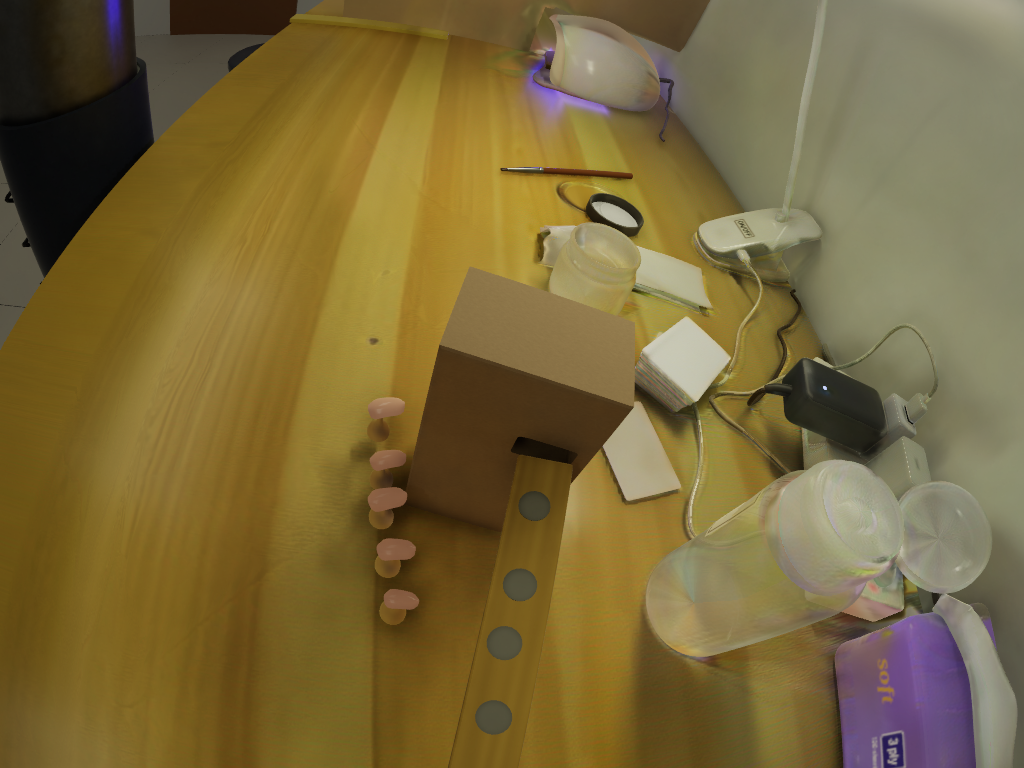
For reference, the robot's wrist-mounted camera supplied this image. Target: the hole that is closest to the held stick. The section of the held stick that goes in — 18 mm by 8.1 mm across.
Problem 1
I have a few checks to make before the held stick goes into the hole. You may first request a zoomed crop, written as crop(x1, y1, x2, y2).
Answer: crop(430, 370, 720, 660)
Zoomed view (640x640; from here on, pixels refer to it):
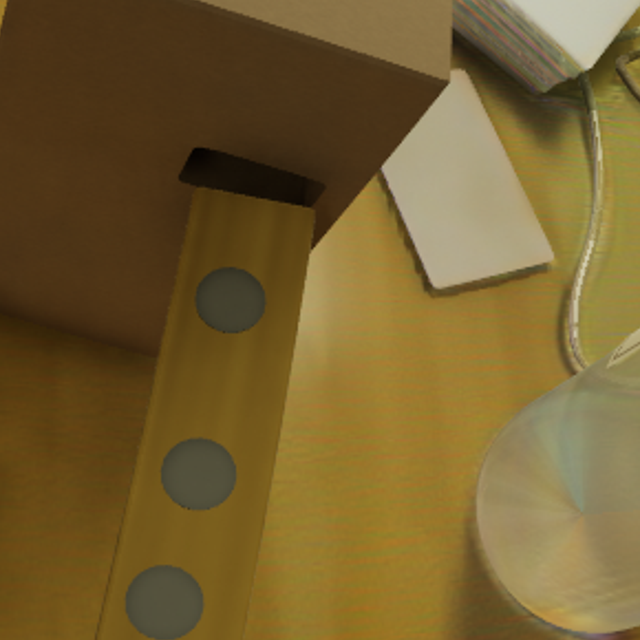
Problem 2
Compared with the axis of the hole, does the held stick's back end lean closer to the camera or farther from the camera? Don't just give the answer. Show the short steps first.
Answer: If it were straight, the held stick would be seen about 59° from end-on
It's seen about 63° from end-on
Its back end leans 63 - 59 = 4° farther from the camera, so its leading end points closer to the camera
=> Farther
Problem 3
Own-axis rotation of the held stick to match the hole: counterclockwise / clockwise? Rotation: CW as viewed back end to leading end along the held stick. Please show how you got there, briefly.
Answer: Across its leading end, its midline runs from (193, 195) to (313, 218)
Matched to the hole, that would run from (195, 189) to (310, 223)
So it's rolled about 12° counterclockwise
=> Clockwise
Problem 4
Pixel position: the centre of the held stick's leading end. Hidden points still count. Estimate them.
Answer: (253, 207)
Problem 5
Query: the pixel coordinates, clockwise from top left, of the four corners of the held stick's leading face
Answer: (195, 182), (317, 206), (309, 229), (191, 206)
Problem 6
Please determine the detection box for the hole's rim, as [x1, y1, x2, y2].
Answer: [175, 143, 329, 217]
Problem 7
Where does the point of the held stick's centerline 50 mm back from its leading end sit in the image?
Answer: (188, 538)
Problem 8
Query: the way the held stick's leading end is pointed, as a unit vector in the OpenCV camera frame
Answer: [0.19, -0.79, 0.58]
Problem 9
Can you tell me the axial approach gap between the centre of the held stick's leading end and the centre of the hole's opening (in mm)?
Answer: 5.2 mm
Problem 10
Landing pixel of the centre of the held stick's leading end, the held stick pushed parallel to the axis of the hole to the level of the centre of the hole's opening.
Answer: (258, 177)
